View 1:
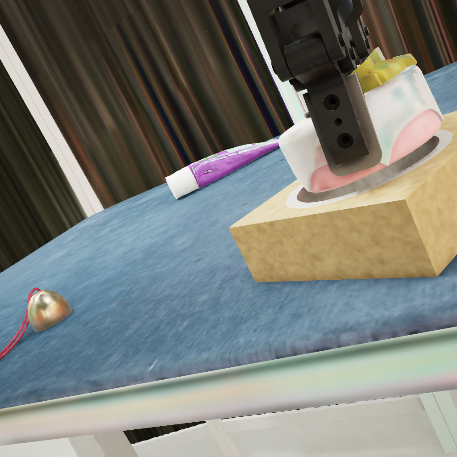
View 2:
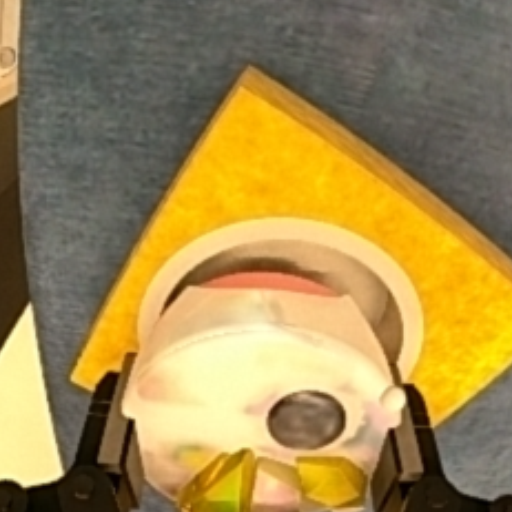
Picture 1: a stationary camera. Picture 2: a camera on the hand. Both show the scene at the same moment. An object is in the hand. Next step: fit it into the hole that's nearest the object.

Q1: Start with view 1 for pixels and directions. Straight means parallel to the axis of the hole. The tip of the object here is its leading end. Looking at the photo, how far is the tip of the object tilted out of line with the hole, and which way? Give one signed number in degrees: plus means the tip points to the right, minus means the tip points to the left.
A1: 4°
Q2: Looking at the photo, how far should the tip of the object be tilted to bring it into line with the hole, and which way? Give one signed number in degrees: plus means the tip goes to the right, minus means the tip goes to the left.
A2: -4°
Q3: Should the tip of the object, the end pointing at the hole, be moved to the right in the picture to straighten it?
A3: No
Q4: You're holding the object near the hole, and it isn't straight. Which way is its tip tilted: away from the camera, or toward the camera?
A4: toward
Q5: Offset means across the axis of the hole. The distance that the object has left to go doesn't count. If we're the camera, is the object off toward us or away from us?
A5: toward us
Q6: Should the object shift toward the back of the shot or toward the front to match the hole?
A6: Toward the back
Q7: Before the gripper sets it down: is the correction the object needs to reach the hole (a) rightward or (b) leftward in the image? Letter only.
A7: b
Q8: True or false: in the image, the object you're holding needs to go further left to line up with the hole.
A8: True
